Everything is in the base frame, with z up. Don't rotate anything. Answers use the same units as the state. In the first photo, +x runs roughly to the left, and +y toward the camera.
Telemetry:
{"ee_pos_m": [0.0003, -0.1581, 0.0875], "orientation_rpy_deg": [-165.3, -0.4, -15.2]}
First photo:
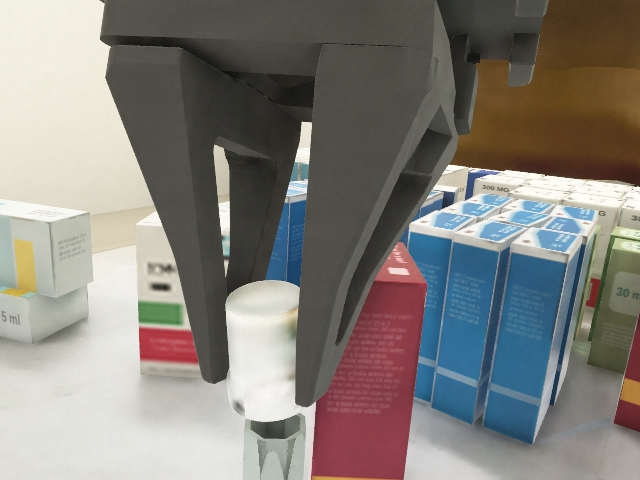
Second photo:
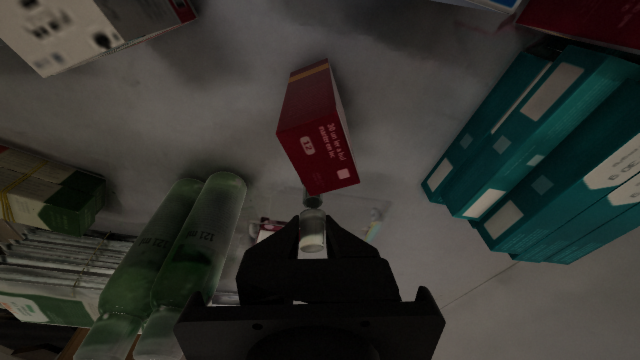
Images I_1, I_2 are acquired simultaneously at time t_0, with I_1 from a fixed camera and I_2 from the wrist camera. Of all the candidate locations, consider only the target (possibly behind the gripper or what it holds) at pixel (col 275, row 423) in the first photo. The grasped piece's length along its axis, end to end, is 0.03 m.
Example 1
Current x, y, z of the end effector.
[0.0003, -0.1581, 0.0875]
